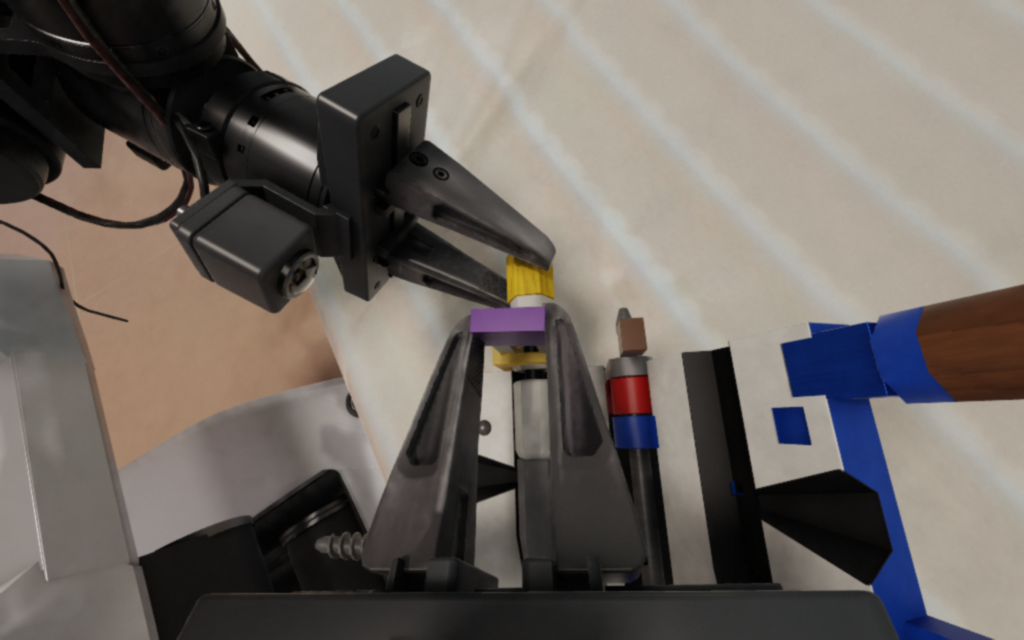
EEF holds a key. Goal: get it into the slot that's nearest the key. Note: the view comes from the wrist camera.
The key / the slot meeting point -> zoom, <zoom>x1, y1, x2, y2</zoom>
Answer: <zoom>470, 260, 600, 390</zoom>
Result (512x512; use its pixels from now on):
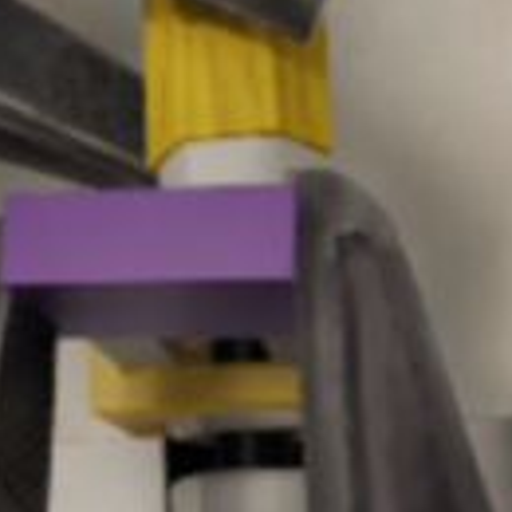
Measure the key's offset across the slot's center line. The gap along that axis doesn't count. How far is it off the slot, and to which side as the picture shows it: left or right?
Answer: 1 mm to the right
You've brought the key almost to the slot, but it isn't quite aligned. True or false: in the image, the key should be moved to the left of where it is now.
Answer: True
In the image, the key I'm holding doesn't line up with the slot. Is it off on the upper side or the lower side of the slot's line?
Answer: lower
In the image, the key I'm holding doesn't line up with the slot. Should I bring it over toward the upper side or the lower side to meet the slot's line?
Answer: upper
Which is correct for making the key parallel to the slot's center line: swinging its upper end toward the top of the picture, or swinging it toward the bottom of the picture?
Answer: down
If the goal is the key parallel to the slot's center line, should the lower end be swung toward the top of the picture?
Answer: yes
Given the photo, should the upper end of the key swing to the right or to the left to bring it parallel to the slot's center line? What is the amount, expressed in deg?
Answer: right, 1 degree
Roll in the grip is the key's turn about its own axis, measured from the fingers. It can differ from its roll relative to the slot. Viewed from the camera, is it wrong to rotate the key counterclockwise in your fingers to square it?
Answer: No
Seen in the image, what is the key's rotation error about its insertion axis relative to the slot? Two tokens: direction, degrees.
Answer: clockwise 3
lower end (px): (235, 356)
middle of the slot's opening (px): (231, 339)
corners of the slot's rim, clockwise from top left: (119, 318), (344, 302), (348, 361), (121, 376)
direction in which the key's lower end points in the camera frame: [0.21, 0.30, 0.93]
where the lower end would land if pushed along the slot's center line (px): (240, 361)
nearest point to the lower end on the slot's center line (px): (226, 334)
